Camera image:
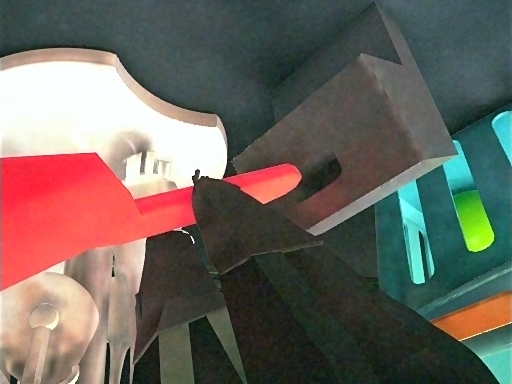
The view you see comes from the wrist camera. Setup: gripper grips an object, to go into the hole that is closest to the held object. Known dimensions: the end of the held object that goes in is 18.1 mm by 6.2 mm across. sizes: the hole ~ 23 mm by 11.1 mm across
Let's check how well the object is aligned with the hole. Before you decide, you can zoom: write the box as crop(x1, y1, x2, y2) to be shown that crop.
crop(120, 60, 360, 300)
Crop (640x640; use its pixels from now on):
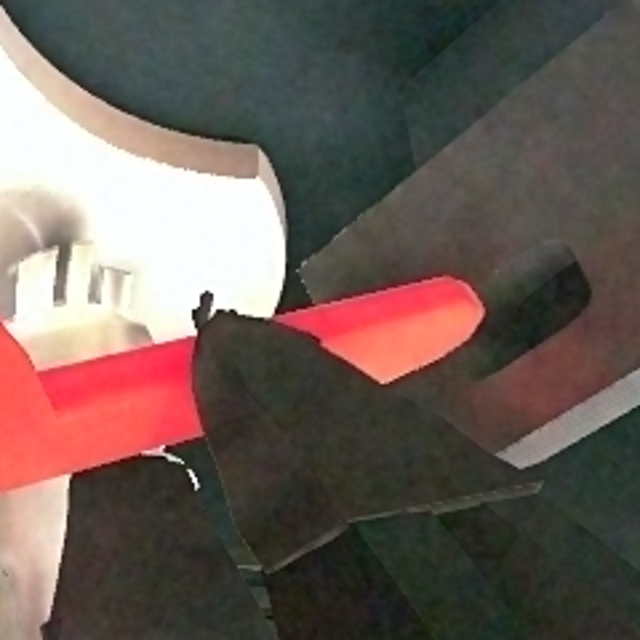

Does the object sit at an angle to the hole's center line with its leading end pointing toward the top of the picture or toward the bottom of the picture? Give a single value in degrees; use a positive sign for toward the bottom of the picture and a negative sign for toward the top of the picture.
-1

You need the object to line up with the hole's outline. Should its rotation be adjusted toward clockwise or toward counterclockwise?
It should be adjusted toward clockwise.

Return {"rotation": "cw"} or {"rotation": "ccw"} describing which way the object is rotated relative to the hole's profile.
{"rotation": "ccw"}

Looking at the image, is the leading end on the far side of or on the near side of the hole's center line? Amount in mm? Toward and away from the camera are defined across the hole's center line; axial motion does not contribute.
Far side, 8 mm

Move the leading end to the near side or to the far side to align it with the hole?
Near side
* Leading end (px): (452, 323)
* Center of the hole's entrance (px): (510, 312)
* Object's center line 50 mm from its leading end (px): (174, 380)
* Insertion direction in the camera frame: [0.61, -0.10, 0.79]
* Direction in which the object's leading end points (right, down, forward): [0.60, -0.13, 0.79]
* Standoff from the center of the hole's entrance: 2 mm
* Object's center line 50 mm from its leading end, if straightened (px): (169, 367)
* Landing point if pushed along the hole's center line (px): (461, 322)
